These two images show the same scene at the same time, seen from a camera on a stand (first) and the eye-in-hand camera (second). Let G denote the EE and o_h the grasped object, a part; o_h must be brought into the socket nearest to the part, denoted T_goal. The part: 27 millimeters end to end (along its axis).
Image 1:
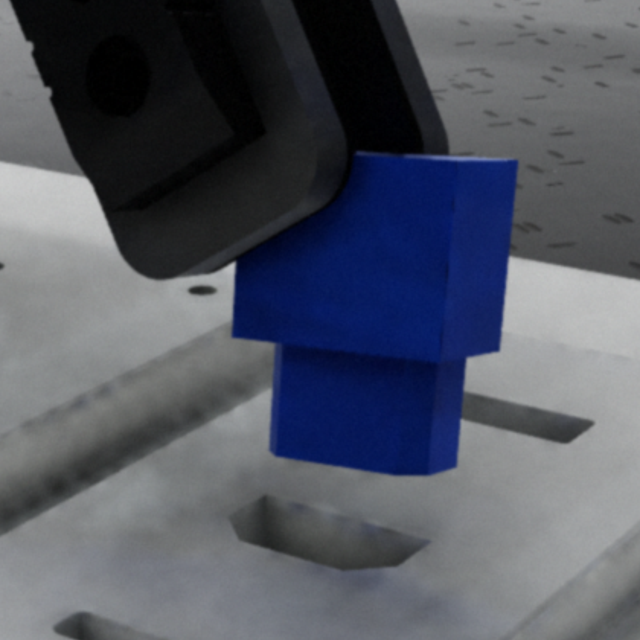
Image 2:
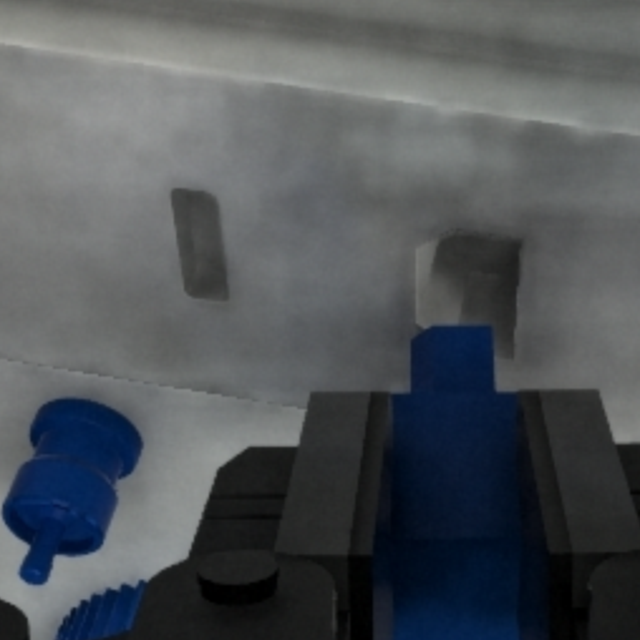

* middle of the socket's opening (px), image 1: (319, 534)
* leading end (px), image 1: (356, 460)
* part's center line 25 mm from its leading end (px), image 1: (377, 174)
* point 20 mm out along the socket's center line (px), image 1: (327, 330)
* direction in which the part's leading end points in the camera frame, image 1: [-0.04, 0.94, 0.33]
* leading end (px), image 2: (450, 383)
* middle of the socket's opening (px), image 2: (467, 295)
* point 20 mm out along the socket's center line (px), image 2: (427, 459)
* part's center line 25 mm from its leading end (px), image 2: (455, 595)
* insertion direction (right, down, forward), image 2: [0.19, -0.74, 0.64]
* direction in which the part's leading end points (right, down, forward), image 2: [-0.02, -0.70, 0.72]
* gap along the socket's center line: 8.4 mm
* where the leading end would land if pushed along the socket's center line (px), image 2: (466, 318)
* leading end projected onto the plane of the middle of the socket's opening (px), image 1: (352, 544)

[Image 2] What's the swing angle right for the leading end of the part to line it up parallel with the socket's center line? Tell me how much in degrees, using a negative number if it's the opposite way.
11

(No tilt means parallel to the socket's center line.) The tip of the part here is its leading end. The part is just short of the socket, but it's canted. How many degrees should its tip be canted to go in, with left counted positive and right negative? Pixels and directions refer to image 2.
-11°

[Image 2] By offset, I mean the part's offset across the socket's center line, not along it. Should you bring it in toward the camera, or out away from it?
In toward the camera

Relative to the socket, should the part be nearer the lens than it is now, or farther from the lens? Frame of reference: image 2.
Nearer

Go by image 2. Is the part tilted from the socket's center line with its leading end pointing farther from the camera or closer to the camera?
farther

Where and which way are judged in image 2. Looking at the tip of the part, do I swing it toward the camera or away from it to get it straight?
Toward
